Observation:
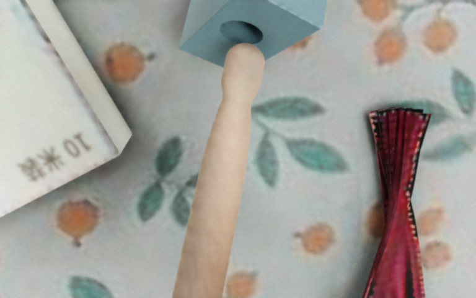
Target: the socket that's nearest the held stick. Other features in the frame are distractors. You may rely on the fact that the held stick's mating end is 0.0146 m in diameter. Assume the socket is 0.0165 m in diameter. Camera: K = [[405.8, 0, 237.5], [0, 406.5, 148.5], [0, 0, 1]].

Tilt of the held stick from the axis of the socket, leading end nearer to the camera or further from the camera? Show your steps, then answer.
If it were straight, the held stick would be seen about 62° from end-on
It's seen about 65° from end-on
Its back end leans 65 - 62 = 3° further from the camera, so its leading end points nearer to the camera
=> nearer
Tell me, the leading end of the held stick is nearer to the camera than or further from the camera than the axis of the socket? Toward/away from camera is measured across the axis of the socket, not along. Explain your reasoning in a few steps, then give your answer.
Leading end at (248, 45), socket at (241, 33)
Gap along the axis ≈ 2.9 mm
Pushed straight in, it lands at (249, 38)
Its miss has a component of 3.0 px further from the camera
Scale that way ≈ 1.33 px/mm
Offset = 3.0 / 1.33 = 2.3 mm
=> further
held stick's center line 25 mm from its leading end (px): (235, 107)
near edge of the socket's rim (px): (243, 21)
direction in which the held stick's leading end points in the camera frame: [0.19, -0.96, 0.18]
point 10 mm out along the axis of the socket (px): (236, 57)
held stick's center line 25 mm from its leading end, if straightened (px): (235, 106)
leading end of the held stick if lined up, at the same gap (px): (239, 40)
